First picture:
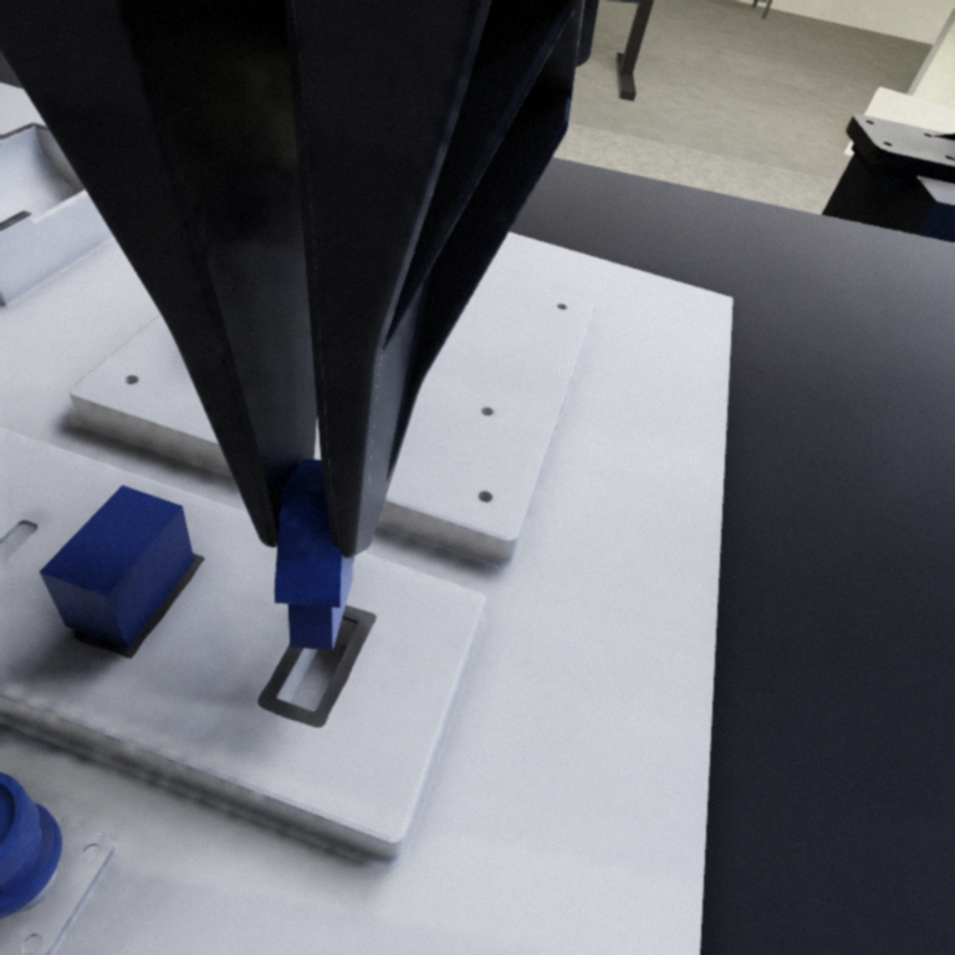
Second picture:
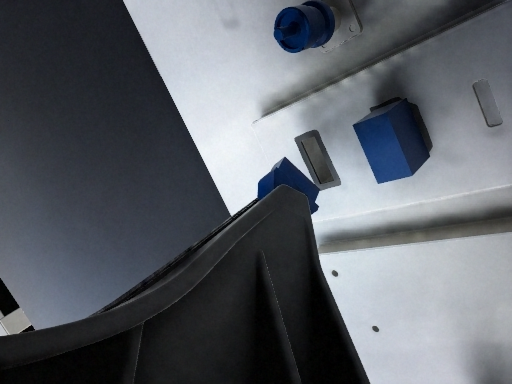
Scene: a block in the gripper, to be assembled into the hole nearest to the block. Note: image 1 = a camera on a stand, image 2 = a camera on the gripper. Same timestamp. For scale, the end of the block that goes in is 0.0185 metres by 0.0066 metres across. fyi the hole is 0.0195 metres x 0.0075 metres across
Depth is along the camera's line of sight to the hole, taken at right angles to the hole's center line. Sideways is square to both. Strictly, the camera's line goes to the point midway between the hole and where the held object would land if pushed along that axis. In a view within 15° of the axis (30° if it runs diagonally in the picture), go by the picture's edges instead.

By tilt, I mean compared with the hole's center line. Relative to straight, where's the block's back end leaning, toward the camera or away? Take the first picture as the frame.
It's leaning away from the camera.
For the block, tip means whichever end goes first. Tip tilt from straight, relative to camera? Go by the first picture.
19° toward the camera.
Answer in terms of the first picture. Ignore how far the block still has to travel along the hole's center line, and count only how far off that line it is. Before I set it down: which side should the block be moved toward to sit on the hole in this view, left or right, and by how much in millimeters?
Left, 1 millimeter
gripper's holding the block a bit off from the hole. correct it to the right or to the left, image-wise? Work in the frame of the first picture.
to the left
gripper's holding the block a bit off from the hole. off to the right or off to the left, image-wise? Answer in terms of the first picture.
to the right
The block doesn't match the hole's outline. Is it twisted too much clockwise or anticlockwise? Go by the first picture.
anticlockwise
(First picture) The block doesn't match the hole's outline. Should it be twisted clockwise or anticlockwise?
clockwise
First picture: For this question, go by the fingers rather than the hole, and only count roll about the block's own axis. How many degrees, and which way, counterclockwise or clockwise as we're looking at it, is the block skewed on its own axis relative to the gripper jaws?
6 degrees counterclockwise
